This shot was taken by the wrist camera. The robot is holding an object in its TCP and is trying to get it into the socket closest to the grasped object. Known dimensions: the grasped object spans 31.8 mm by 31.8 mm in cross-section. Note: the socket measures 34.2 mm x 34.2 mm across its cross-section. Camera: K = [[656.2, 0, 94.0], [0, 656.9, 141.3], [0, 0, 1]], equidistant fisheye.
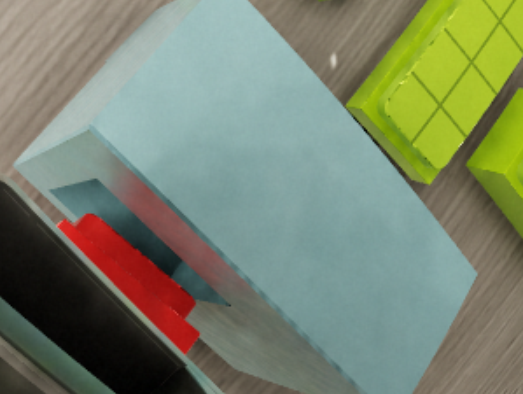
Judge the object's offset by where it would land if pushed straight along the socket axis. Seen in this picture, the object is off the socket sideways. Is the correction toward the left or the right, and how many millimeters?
Toward the left, 2 mm
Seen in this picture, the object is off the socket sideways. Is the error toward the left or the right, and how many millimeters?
Toward the right, 2 mm
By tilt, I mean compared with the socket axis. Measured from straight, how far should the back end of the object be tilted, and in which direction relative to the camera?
2°, away from the camera
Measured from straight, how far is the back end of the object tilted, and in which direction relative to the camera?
2°, toward the camera
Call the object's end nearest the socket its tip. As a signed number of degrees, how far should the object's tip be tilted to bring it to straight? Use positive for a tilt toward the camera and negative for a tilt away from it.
+2°
